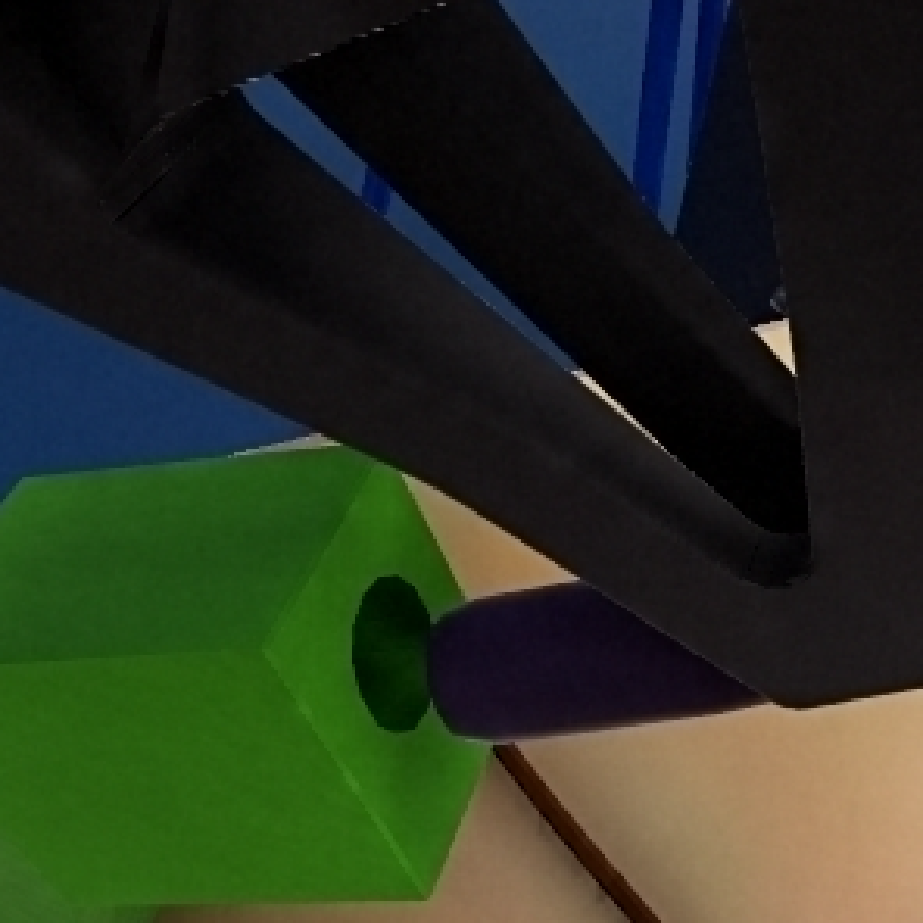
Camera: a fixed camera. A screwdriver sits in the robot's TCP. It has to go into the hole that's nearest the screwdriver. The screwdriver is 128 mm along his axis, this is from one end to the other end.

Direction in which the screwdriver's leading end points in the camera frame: [-0.94, 0.14, 0.32]
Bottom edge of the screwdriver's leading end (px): [460, 743]
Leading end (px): [452, 675]
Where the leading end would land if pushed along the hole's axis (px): [385, 679]
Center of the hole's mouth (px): [396, 654]
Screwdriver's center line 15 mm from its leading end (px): [604, 654]
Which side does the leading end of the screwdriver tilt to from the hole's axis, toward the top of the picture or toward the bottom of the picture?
Down
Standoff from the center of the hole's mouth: 7 mm
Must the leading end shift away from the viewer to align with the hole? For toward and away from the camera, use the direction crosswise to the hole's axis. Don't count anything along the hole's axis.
Yes
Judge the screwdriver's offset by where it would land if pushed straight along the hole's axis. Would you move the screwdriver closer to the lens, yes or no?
No
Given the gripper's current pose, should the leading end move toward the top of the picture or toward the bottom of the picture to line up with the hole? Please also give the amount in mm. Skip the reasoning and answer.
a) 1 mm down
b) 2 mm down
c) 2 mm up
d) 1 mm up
c
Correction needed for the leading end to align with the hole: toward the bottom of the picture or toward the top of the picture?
Up
